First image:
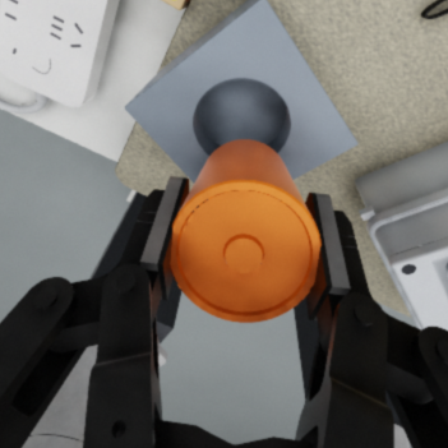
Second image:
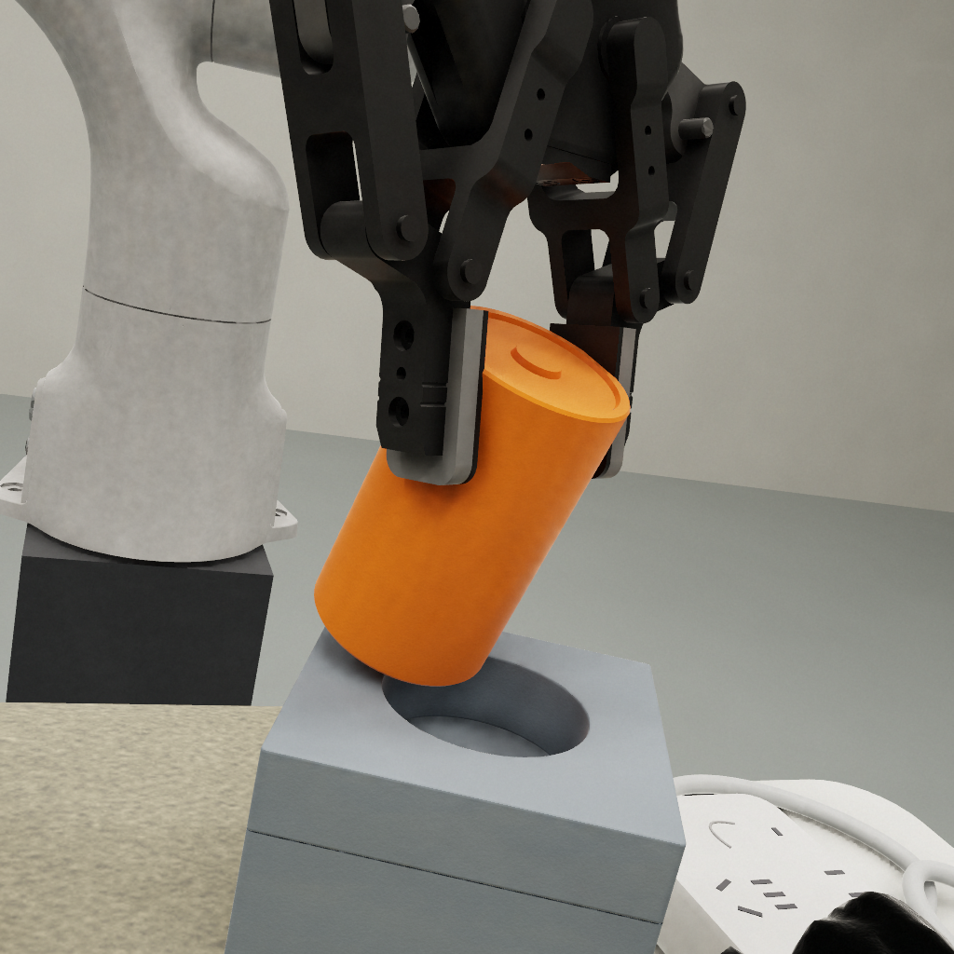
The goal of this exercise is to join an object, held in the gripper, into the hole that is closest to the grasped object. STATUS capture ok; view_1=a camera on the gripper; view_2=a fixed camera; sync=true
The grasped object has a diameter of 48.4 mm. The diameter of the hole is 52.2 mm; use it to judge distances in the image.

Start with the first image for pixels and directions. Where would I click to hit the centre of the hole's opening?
(241, 126)
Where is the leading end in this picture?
(244, 181)
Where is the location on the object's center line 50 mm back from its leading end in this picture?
(244, 216)
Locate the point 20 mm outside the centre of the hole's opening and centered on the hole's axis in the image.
(240, 143)
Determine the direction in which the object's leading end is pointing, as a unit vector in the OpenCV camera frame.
[0.06, -0.17, 0.98]
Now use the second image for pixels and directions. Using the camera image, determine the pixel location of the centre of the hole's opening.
(486, 699)
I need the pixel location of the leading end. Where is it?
(400, 621)
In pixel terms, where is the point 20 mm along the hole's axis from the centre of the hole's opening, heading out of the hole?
(503, 626)
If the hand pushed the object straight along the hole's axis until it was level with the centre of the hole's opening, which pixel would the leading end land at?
(394, 651)
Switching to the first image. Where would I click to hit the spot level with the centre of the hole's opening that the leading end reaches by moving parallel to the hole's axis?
(244, 173)
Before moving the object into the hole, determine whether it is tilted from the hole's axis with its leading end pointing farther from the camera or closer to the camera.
farther
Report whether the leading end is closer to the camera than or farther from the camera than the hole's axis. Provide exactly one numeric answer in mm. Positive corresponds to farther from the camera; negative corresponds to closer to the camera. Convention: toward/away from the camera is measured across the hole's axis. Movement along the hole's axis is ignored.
30.1
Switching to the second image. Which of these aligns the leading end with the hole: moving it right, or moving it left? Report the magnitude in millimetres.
right, 25.6 mm
